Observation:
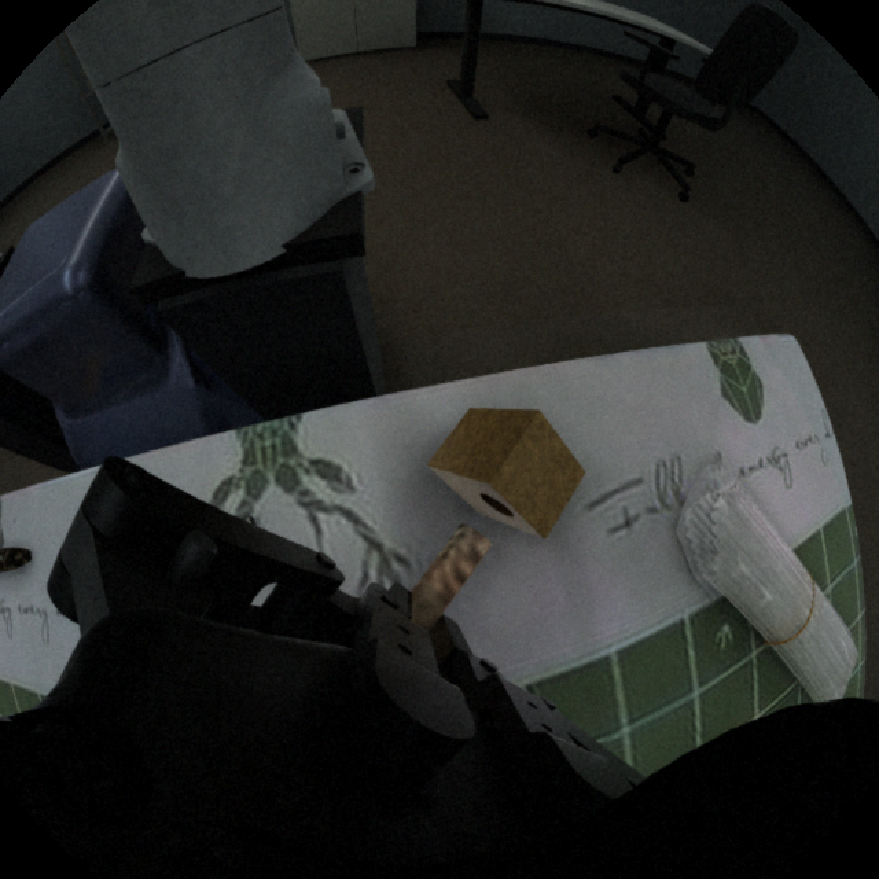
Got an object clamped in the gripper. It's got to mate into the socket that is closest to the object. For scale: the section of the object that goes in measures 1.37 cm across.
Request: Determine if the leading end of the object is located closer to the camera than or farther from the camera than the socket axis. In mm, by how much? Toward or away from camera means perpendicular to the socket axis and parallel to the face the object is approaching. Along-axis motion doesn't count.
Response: Can't tell exactly from this view: probably between 10 mm closer and 1 mm farther. A closer look or another angle would help.

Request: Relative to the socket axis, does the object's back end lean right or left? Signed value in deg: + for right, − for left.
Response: 0

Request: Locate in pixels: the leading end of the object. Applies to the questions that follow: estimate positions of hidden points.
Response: [476, 533]

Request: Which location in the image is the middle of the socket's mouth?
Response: [496, 505]

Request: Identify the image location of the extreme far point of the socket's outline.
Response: [494, 508]

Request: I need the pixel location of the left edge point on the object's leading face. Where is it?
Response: [461, 522]

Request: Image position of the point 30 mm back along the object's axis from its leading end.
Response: [427, 601]

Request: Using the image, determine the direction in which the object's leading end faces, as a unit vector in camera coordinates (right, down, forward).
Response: [0.59, -0.77, 0.27]

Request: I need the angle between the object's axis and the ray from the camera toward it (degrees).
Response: 83 degrees

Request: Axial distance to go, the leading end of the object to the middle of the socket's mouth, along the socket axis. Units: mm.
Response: 13 mm

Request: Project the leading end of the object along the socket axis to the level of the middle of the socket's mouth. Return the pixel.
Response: [497, 503]
